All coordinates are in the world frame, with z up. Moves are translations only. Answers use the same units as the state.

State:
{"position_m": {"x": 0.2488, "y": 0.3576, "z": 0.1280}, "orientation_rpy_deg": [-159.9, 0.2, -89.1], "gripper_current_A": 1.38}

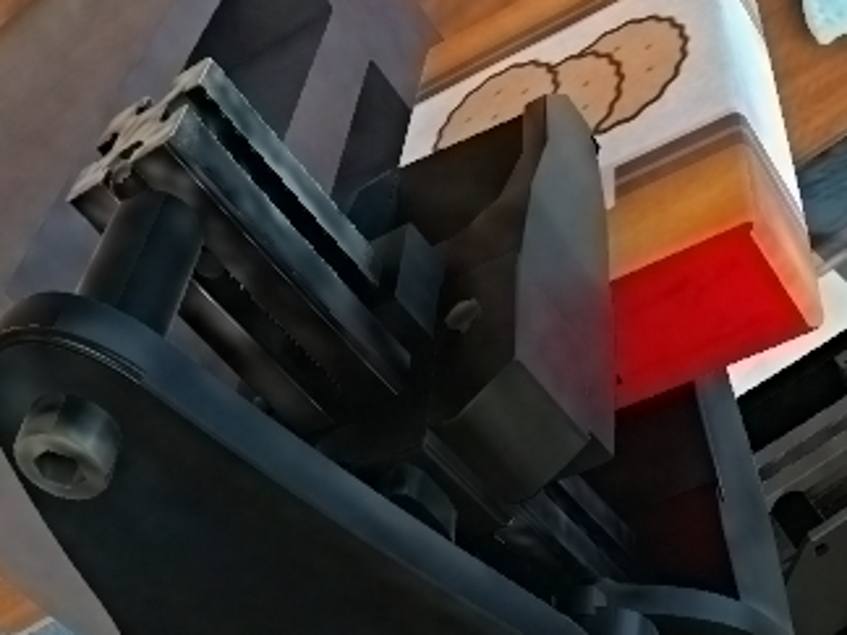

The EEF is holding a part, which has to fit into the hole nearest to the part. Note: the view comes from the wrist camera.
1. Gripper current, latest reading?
1.38 A
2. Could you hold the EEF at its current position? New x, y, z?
{"x": 0.2488, "y": 0.3576, "z": 0.1280}
